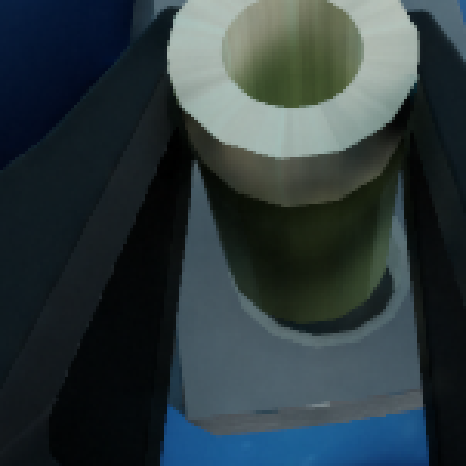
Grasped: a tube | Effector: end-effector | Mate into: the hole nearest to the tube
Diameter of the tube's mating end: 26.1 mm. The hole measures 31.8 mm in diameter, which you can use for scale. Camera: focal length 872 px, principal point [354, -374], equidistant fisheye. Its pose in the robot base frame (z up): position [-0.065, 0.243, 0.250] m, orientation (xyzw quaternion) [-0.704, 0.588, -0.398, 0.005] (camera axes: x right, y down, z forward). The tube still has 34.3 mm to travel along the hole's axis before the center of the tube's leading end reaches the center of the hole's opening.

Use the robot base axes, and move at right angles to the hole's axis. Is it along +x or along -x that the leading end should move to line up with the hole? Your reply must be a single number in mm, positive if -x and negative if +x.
-7
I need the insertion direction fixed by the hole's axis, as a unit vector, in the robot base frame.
[-0.38, -0.50, -0.78]
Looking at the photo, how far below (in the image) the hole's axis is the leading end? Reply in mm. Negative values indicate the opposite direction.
7
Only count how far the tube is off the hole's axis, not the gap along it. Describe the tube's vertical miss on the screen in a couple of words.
Too far down
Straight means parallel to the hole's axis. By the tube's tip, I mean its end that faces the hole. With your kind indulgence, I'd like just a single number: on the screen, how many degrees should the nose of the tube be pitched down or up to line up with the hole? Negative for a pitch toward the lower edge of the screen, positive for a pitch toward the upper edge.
+4°
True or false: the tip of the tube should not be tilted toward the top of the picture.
False
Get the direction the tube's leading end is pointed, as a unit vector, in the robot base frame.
[-0.45, -0.48, -0.75]
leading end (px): [306, 252]
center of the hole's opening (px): [321, 263]
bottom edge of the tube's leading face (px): [304, 323]
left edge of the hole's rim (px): [240, 259]
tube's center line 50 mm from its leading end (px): [295, 111]
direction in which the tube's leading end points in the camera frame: [-0.02, 0.88, 0.48]
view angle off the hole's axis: 15°
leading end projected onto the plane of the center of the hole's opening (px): [312, 296]
